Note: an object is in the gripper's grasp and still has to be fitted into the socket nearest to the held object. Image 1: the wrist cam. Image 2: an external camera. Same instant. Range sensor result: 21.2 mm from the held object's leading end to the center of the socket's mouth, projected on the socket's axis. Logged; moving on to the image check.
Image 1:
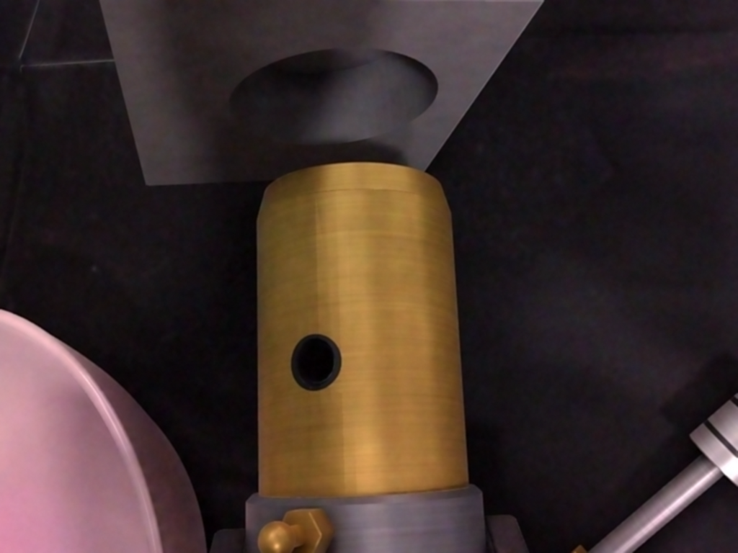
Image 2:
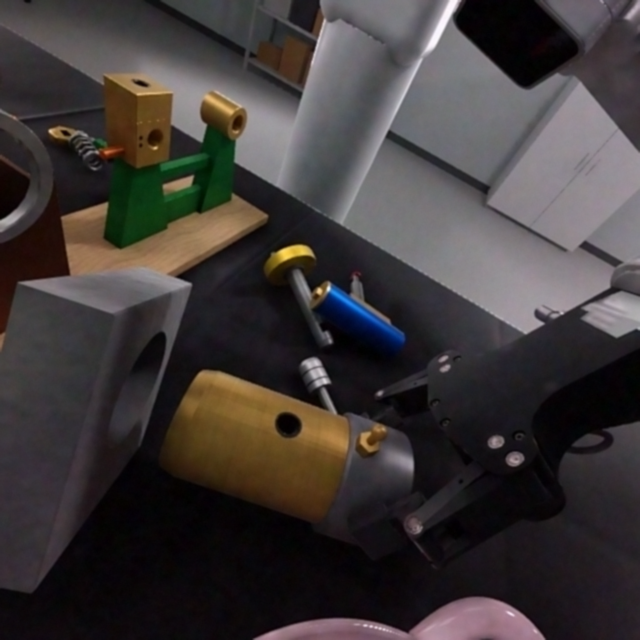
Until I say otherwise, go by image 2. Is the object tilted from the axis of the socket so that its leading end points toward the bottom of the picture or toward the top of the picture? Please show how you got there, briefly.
Leading end at [183, 415]
50 mm back along its center line: [282, 450]
If it were straight, that would be at [283, 444]
The difference has a component of 5.6 px toward the bottom of the picture
At about 2.17 px/mm, that's 5.6 / 2.17 = 2.6 mm
Its back end leans asin(2.6 / 50) = 3° that way, so its leading end points toward the top of the picture
=> Up
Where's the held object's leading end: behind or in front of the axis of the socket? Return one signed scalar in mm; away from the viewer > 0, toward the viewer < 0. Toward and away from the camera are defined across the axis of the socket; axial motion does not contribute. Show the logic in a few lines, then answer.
Image 2: leading end at [183, 415], socket at [140, 387]
Image 1: leading end at [353, 194], socket at [334, 102]
Let g be the gap along the axis, d the offset away from image 2's camera, and s the offset downward in image 2
s ≈ 6.7 mm
In image 2 it looks 22.5 mm out along the axis: 0.98 g + 0.22 d = 22.5
In image 1 it looks 2.2 mm across the axis (right is positive): 0.77 d - 0.64 s = 2.2
Solving: g = 21.1 mm, d = 8.4 mm
=> 8.4
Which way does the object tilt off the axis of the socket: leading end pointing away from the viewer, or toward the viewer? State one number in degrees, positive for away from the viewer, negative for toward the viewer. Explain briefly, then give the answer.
If it were straight, the object would be seen about 84° from end-on
It's seen about 81° from end-on
Its back end leans 84 - 81 = 3° toward the viewer, so its leading end points away from the viewer
=> 3
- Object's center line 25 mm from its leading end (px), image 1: [356, 287]
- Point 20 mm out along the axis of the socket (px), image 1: [342, 176]
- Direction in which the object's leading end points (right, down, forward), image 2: [-0.93, -0.36, -0.09]
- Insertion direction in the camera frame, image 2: [-0.93, -0.33, -0.16]
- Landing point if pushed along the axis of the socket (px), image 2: [138, 402]
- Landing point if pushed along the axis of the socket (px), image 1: [344, 119]
